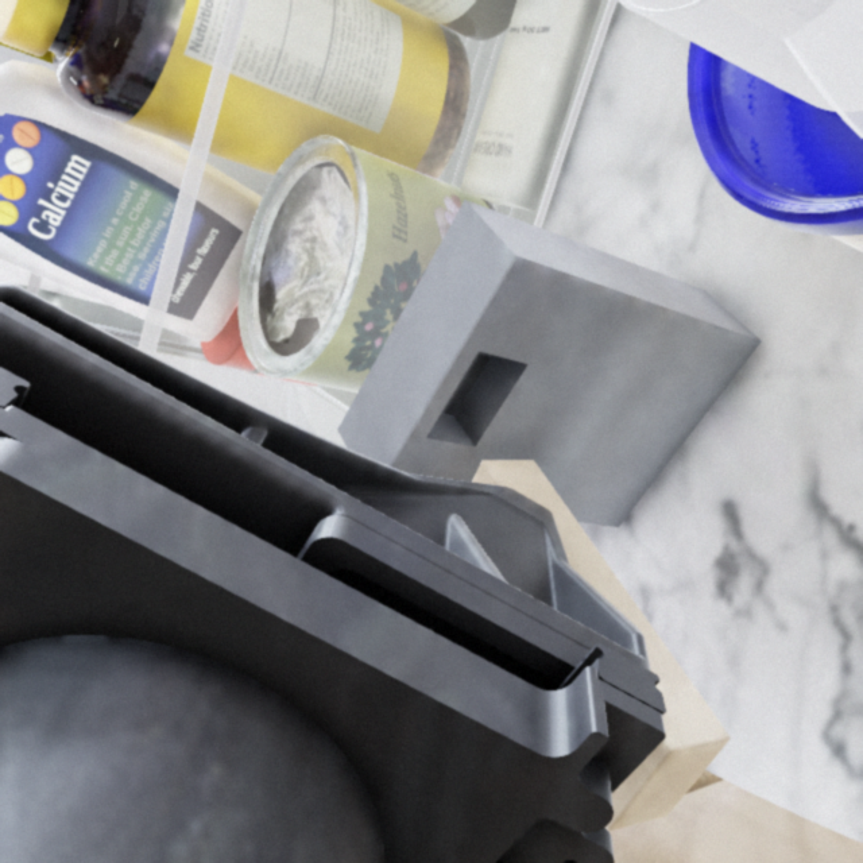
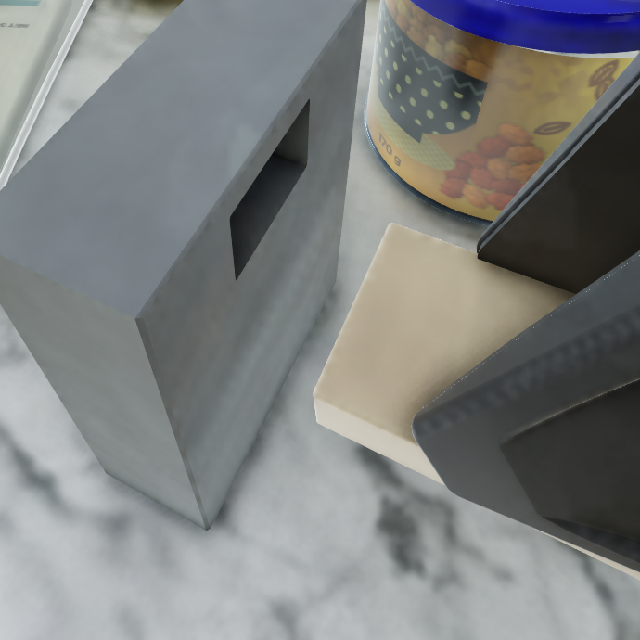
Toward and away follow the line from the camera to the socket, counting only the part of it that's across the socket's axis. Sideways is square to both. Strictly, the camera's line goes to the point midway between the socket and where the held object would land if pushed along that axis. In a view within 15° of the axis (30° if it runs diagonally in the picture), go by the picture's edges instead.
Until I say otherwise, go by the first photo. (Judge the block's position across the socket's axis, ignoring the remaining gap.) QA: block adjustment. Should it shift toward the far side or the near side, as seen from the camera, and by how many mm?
Near side, 10 mm
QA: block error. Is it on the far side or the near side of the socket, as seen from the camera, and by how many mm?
Far side, 10 mm
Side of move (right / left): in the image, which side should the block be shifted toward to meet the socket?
Right
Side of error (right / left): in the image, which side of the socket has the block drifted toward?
Left
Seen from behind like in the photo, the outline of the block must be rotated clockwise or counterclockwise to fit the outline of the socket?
clockwise
